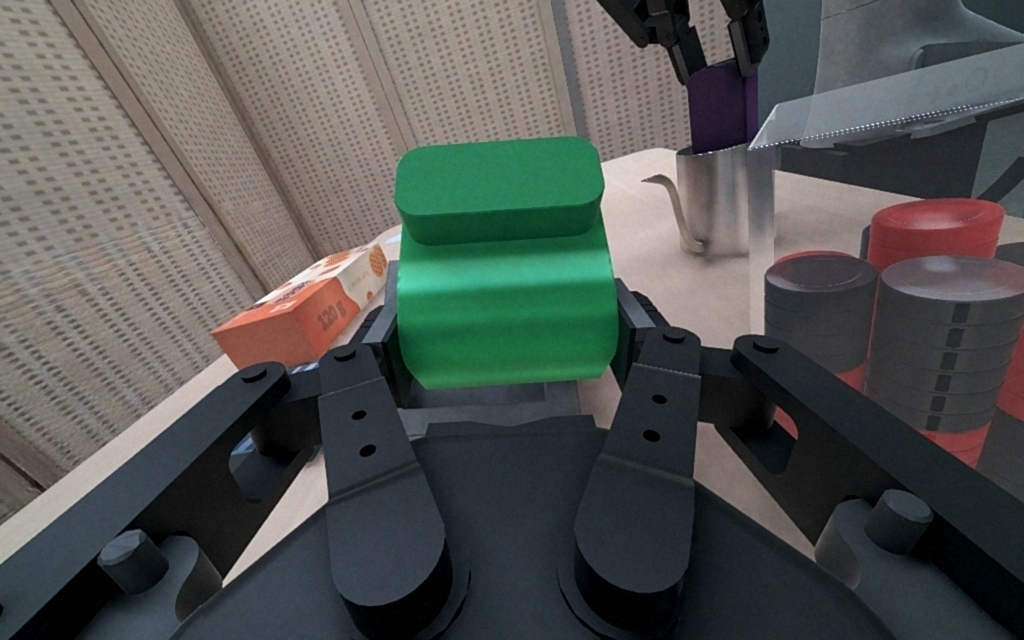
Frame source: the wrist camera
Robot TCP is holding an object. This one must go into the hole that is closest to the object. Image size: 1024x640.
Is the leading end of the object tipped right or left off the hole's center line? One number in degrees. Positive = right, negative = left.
2
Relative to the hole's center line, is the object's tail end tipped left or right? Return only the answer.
Left
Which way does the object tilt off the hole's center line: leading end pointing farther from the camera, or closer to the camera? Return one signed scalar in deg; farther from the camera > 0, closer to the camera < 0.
3
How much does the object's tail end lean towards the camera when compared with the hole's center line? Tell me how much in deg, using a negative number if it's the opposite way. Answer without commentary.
3
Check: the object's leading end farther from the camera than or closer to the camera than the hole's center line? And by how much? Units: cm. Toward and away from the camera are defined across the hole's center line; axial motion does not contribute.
0.6 cm closer
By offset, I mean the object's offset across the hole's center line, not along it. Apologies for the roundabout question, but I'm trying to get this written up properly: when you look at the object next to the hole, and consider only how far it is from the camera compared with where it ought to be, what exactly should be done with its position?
Move it farther from the camera
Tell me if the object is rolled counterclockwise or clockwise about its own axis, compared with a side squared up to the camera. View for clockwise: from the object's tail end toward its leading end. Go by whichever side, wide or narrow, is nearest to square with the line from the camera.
Clockwise
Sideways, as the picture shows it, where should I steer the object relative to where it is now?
Further left
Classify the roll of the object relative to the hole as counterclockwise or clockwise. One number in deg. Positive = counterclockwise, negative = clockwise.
0
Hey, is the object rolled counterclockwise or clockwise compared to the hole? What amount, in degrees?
0°
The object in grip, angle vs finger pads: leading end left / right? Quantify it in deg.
0°
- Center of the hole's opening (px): (474, 338)
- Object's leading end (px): (508, 305)
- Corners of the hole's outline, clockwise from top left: (411, 286), (535, 279), (548, 400), (401, 409)
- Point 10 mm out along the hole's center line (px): (472, 329)
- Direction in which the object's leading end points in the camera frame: [0.03, 0.43, 0.90]
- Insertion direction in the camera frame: [0.01, 0.48, 0.88]
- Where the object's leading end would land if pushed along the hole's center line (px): (509, 344)
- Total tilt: 3°
